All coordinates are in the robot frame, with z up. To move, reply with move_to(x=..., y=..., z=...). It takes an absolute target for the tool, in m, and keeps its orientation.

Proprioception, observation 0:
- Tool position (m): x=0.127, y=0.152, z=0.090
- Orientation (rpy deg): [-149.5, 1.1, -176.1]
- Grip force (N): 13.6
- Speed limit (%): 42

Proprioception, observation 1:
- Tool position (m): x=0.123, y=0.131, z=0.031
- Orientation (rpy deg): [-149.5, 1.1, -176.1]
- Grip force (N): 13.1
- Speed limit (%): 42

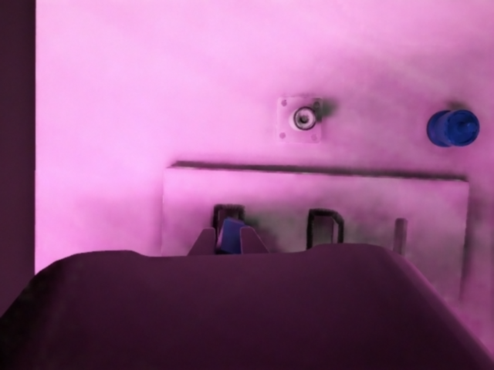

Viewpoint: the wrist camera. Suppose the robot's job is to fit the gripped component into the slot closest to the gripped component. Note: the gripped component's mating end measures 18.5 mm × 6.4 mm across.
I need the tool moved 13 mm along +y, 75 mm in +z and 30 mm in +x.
move_to(x=0.153, y=0.144, z=0.106)

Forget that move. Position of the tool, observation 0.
x=0.127, y=0.152, z=0.090
